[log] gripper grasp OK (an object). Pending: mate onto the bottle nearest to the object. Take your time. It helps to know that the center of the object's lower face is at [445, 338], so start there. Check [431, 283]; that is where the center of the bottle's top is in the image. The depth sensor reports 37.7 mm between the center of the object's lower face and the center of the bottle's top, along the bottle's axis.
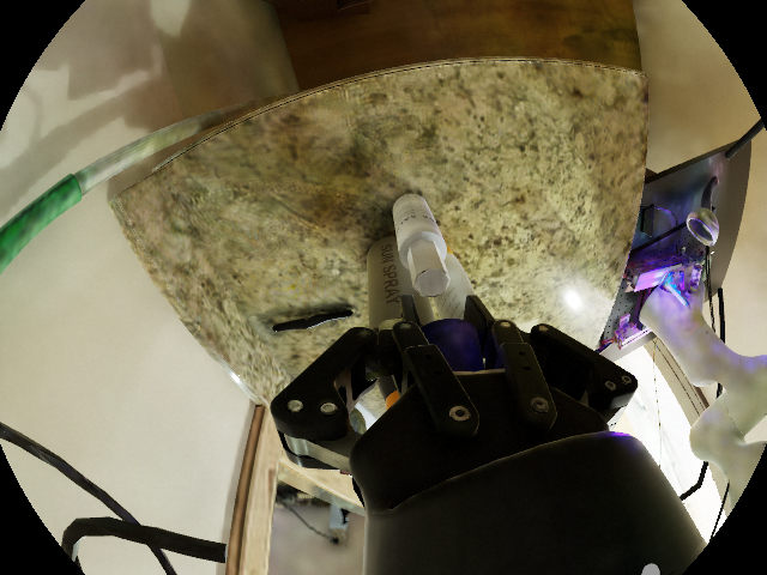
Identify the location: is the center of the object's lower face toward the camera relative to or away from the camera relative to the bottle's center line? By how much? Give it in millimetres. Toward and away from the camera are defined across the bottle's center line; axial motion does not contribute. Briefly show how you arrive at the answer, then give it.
Leading end at [445, 338], bottle at [431, 283]
Gap along the axis ≈ 37.7 mm
Pushed straight on, it lands at [433, 295]
Its miss has a component of 12.0 px away from the camera
Scale that way ≈ 1.23 px/mm
Offset = 12.0 / 1.23 = 9.8 mm
So: Away, 9.8 mm

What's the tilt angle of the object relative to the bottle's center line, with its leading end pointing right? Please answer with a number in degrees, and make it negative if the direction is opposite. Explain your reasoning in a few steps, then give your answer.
Leading end at [445, 338]
10 mm back along its center line: [447, 354]
If it were straight, that would be at [448, 353]
The difference has a component of 1.5 px left
At about 1.93 px/mm, that's 1.5 / 1.93 = 0.8 mm
Its back end leans asin(0.8 / 10) = 5° that way, so its leading end points right
So: 5

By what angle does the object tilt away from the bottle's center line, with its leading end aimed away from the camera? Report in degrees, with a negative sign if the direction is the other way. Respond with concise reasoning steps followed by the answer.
If it were straight, the object would be seen about 50° from end-on
It's seen about 54° from end-on
Its back end leans 54 - 50 = 4° away from the camera, so its leading end points toward the camera
So: -4

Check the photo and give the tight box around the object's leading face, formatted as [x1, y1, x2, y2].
[412, 317, 476, 356]

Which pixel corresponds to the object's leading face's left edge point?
[413, 345]

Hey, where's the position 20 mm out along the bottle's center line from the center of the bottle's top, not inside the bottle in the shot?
[437, 304]

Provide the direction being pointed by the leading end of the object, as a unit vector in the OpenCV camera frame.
[0.02, -0.68, 0.73]

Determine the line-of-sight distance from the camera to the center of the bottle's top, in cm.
17.7 cm
